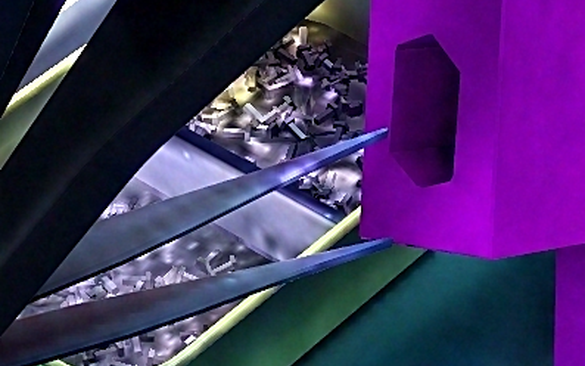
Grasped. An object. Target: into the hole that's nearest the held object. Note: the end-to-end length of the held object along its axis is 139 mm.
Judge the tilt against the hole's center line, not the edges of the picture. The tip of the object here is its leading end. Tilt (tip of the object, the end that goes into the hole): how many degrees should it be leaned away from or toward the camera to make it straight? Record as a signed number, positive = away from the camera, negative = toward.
3°

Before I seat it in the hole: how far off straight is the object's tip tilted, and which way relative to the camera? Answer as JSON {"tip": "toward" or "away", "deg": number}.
{"tip": "toward", "deg": 3}

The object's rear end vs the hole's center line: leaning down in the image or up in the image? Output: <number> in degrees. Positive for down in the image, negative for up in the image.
7

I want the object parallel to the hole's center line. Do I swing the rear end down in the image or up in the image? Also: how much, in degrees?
Up, 7 deg

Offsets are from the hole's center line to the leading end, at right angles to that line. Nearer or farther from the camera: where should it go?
nearer

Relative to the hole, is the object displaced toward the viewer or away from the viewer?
Away from the viewer

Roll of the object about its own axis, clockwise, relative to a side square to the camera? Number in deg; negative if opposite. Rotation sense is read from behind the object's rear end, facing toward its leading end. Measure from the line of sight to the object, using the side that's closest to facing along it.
19

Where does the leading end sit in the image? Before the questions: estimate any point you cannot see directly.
(389, 187)

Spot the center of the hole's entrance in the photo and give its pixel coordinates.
(424, 111)

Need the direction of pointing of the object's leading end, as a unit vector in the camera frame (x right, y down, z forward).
[0.53, -0.21, 0.82]

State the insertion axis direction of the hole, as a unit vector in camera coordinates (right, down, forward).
[0.50, -0.09, 0.86]

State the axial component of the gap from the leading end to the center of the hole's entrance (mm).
2 mm

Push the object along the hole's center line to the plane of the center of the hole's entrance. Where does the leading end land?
(399, 185)

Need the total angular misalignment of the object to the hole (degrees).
8 deg
